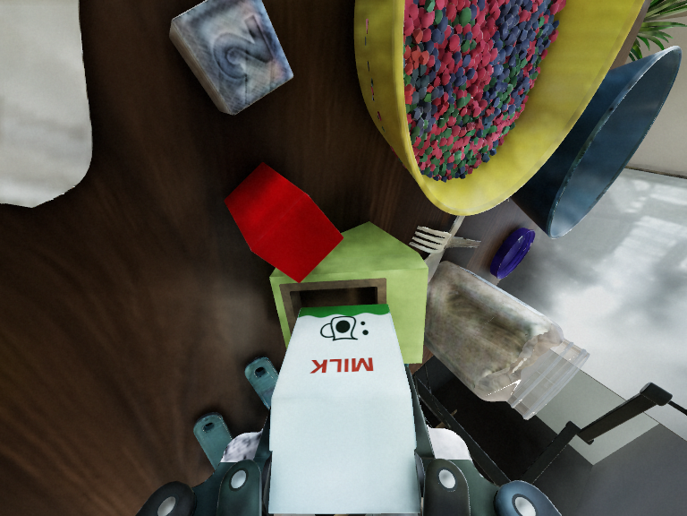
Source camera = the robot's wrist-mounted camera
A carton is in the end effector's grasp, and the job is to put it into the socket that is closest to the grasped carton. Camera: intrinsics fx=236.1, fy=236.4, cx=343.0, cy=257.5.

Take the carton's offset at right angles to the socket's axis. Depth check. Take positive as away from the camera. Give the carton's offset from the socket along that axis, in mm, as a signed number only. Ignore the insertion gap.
+2.1
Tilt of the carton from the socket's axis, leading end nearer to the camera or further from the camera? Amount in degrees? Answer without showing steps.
1° nearer
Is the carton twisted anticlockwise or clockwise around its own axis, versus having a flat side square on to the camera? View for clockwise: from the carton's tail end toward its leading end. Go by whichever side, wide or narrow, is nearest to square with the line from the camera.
anticlockwise
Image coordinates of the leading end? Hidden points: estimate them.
[347, 338]
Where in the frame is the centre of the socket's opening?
[337, 324]
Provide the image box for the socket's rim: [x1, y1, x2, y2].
[289, 286, 379, 357]
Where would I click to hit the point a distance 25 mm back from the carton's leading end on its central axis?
[346, 374]
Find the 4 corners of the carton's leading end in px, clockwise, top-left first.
[300, 306], [388, 302], [388, 366], [312, 369]
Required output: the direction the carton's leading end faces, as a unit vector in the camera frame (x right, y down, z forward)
[0.03, -0.43, 0.90]
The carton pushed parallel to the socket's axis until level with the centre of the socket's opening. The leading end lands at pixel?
[347, 327]
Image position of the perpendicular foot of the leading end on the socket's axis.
[336, 335]
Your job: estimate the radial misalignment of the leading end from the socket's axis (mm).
7.2
